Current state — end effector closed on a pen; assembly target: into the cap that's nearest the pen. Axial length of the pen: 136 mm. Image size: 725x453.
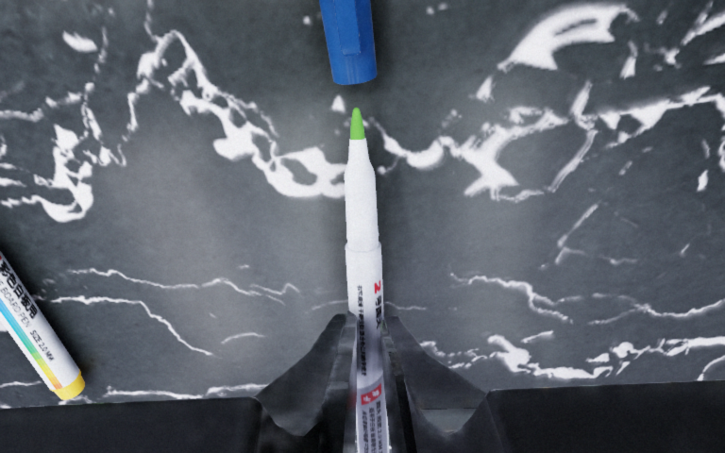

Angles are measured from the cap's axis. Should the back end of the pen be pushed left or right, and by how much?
Right, 5°

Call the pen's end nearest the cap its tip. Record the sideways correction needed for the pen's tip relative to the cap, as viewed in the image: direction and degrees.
Left, 5°

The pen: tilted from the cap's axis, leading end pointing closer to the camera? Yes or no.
No

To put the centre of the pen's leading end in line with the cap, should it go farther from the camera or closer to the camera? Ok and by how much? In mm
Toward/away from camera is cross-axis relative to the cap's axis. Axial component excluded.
4 mm farther

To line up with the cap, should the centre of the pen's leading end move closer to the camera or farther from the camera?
Farther
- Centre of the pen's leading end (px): x=356, y=107
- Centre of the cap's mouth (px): x=355, y=77
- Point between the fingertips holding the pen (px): x=366, y=306
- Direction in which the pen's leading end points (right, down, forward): [-0.05, -0.92, -0.38]
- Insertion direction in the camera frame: [-0.13, -0.83, -0.54]
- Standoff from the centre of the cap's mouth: 6 mm
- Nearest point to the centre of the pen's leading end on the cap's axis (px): x=358, y=102
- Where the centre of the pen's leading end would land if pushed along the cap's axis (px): x=352, y=82
